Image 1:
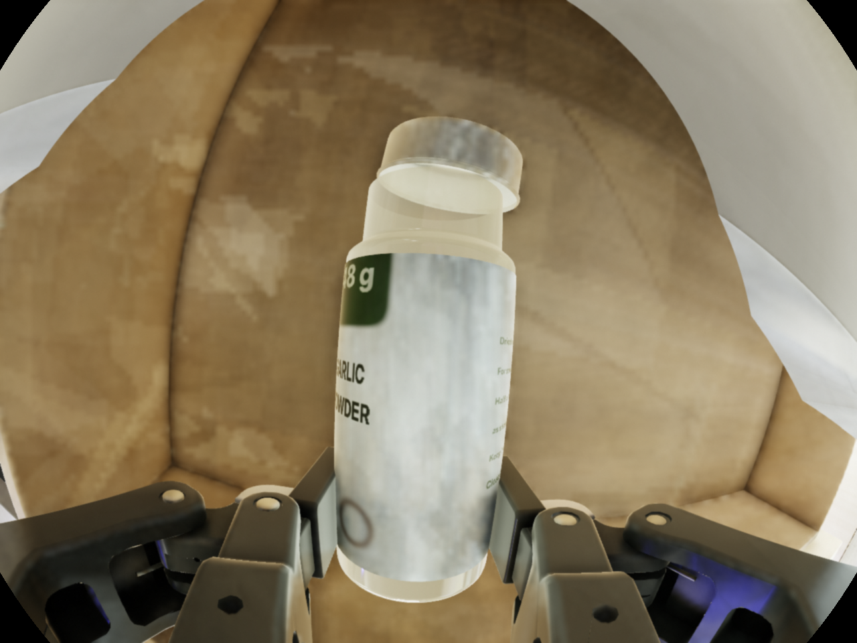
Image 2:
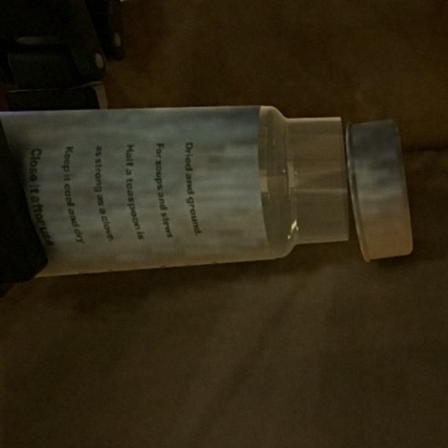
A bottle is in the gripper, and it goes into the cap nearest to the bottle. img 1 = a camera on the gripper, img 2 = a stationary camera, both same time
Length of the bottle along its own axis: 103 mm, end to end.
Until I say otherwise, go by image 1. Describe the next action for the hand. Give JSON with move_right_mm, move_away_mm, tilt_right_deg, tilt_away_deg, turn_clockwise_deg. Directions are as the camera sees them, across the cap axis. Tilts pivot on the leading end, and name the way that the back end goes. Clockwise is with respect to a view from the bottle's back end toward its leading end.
{"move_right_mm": 2.8, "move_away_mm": 3.7, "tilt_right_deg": -7, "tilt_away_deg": 6, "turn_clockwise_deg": 0}
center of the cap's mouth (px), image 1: (447, 191)
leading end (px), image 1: (435, 198)
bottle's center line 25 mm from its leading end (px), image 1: (429, 289)
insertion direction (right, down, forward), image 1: [0.19, -0.98, -0.06]
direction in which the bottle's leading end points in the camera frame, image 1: [0.07, -1.00, 0.04]
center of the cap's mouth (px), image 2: (358, 193)
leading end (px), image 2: (343, 179)
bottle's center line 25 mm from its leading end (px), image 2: (255, 184)
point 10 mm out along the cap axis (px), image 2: (324, 197)
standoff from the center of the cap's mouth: 3.8 mm
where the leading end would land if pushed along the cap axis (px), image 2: (356, 178)
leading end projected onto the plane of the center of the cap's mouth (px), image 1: (438, 185)
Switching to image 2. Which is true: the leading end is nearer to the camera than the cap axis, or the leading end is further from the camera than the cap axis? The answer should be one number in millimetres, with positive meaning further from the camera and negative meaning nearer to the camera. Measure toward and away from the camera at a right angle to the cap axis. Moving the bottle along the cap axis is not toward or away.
+1.6
